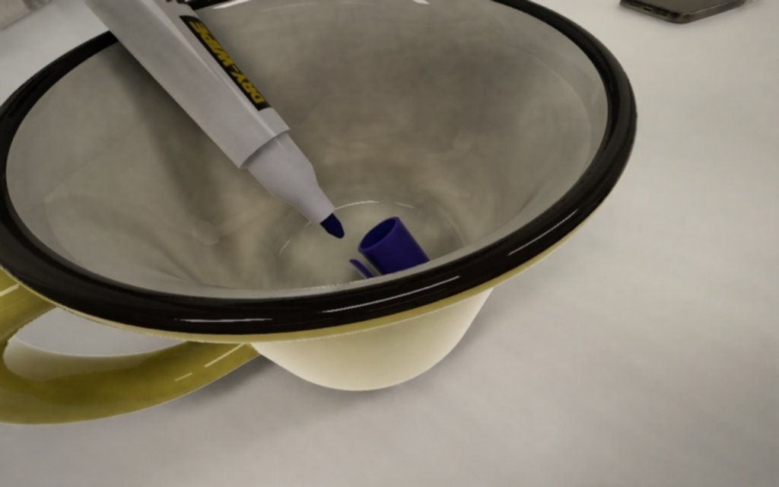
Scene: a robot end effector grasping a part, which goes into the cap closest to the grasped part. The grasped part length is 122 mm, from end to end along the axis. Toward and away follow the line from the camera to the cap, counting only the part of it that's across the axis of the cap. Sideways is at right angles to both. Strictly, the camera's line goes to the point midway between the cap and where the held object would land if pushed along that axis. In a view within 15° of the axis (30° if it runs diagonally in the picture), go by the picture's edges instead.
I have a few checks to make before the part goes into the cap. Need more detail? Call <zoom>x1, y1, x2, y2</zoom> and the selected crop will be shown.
<zoom>240, 100, 460, 320</zoom>
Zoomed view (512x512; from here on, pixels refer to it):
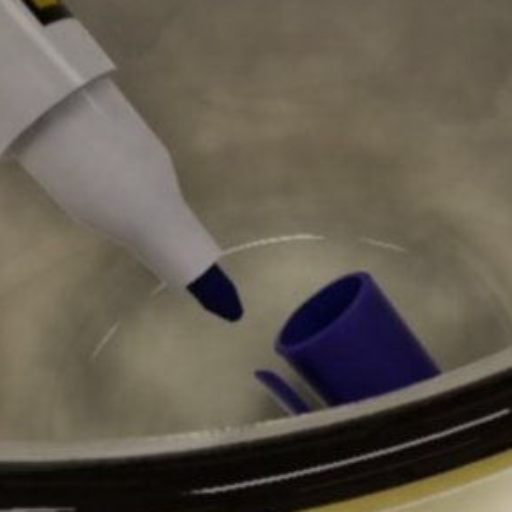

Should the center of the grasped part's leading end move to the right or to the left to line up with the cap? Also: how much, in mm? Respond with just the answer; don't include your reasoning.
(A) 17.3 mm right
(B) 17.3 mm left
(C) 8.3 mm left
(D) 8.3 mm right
D

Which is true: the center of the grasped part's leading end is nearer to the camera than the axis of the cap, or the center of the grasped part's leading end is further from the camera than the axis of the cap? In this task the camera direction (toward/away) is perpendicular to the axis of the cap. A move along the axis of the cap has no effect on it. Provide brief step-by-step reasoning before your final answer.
Leading end at [239, 319], cap at [320, 310]
Gap along the axis ≈ 6.7 mm
Pushed straight in, it lands at [275, 359]
Its miss has a component of 8.3 px nearer to the camera
Scale that way ≈ 2.55 px/mm
Offset = 8.3 / 2.55 = 3.3 mm
Answer: Nearer

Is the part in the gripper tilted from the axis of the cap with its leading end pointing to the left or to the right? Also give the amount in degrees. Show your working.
Leading end at [239, 319]
30 mm back along its center line: [50, 103]
If it were straight, that would be at [48, 104]
The difference has a component of 2.2 px to the right
At about 9.87 px/mm, that's 2.2 / 9.87 = 0.2 mm
Its rear end leans asin(0.2 / 30) = 0° that way
Answer: 0 degrees
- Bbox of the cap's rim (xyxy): [280, 276, 362, 346]
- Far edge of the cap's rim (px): [308, 300]
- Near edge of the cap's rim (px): [333, 322]
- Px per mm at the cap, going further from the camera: 2.5
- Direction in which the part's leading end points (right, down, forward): [0.58, 0.73, 0.36]
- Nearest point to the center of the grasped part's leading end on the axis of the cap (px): [287, 270]
